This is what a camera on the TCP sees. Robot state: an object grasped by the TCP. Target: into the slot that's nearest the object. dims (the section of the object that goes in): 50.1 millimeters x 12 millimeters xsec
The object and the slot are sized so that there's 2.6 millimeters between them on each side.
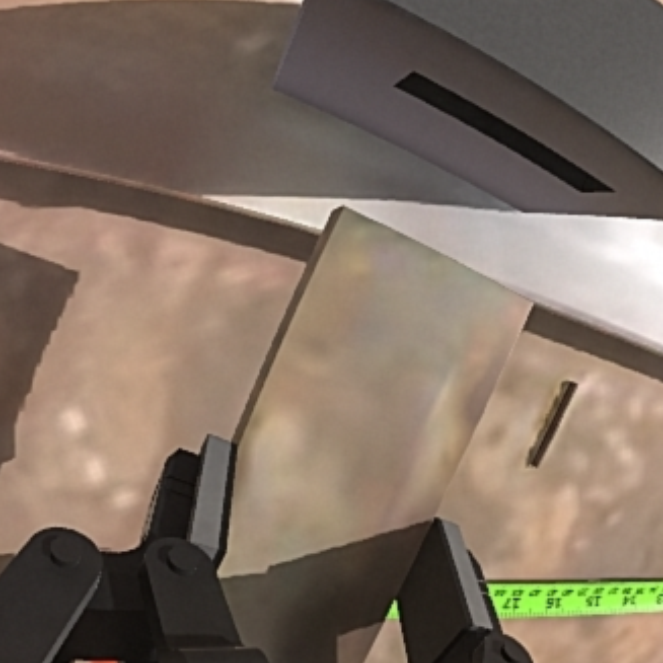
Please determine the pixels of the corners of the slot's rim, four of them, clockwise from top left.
(392, 86), (413, 70), (617, 192), (580, 192)
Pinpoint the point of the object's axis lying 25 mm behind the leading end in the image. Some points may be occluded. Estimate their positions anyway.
(391, 354)
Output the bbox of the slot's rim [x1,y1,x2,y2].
[392, 70, 617, 192]
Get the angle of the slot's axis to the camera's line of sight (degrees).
73
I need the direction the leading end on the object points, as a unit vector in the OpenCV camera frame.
[0.40, -0.90, -0.15]
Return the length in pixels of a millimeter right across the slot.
4.3
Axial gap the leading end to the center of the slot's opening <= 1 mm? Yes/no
No
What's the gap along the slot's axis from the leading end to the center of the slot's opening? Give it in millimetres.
33.3 mm
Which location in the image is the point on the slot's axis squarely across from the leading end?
(448, 261)
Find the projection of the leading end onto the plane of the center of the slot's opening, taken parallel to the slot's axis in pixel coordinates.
(495, 129)
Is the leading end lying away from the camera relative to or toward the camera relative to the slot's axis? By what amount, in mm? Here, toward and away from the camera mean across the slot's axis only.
0.6 mm toward
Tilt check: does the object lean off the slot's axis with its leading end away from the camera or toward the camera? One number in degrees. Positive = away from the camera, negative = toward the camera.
+5
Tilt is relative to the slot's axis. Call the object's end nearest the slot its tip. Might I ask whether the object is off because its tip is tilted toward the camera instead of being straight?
No
